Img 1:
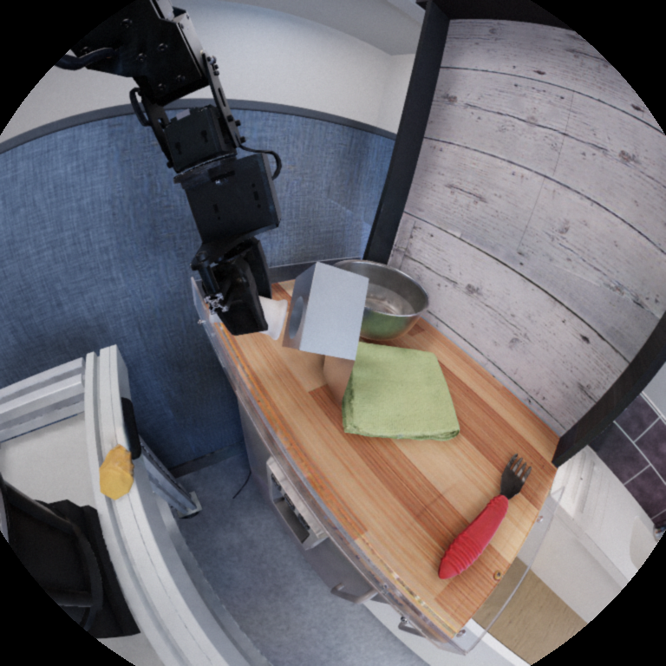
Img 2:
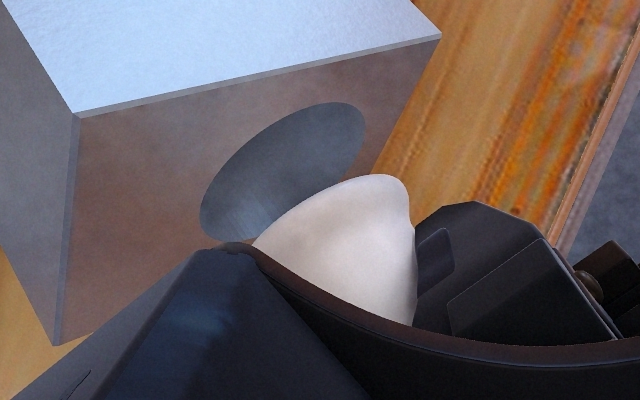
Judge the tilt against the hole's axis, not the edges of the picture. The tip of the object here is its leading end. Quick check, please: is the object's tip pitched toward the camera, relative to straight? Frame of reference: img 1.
Yes
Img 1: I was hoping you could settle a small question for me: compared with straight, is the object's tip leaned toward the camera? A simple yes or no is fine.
Yes
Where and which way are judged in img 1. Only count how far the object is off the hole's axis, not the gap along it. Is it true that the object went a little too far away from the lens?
Yes
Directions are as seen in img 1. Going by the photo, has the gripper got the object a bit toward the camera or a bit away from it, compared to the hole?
A bit away from the camera, 5.4 mm.
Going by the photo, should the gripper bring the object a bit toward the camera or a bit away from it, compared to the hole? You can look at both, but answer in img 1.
A bit toward the camera, 5.4 mm.
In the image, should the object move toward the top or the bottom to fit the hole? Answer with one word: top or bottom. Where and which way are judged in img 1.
top
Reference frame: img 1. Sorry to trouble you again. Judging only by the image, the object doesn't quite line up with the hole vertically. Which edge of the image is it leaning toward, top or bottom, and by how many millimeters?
Bottom, 4.1 mm
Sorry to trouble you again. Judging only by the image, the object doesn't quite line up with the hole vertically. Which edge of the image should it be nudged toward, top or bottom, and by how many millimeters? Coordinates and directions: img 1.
Top, 4.1 mm
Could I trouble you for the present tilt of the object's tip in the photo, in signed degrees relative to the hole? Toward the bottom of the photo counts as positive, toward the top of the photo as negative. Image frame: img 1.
+2.6°
